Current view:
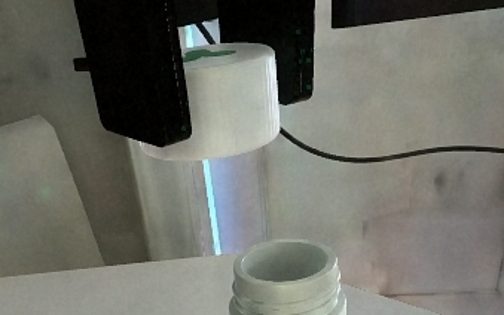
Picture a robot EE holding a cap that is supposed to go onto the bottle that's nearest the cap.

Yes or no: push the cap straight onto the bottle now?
No. Shift the cap 14 mm right and 3 mm towards the camera. Then slide it straight on.

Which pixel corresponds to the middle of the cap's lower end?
(210, 139)

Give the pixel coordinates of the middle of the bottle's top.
(284, 260)

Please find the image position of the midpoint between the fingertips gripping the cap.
(208, 114)

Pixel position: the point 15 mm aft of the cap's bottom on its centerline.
(200, 62)

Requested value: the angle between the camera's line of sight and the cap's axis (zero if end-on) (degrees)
75°

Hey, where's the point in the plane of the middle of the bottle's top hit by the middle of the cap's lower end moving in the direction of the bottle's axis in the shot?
(225, 260)

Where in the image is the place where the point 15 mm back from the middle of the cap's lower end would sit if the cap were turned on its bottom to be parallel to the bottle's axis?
(200, 62)
